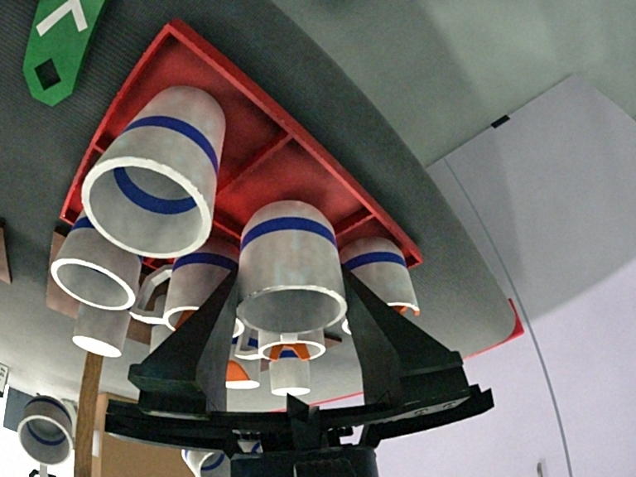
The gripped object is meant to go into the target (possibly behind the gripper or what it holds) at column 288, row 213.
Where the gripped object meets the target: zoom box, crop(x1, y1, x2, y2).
crop(140, 30, 480, 370)
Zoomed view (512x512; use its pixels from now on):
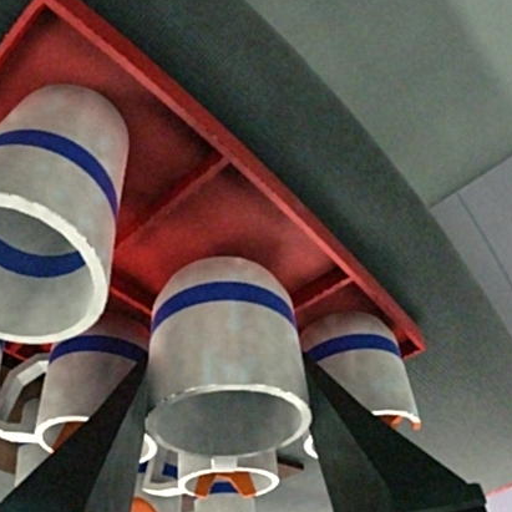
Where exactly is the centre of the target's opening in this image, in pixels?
(223, 275)
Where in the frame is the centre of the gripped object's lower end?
(222, 299)
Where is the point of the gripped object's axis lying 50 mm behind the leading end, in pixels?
(227, 406)
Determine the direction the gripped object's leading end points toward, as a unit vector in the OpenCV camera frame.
[-0.10, -0.76, 0.64]
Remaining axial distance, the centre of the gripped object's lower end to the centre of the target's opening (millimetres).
4.9 mm
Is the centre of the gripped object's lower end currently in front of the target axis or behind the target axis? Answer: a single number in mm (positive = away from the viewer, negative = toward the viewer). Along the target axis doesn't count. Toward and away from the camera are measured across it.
+9.0
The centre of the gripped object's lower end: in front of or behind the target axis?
Behind
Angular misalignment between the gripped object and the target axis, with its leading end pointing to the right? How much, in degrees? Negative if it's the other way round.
0
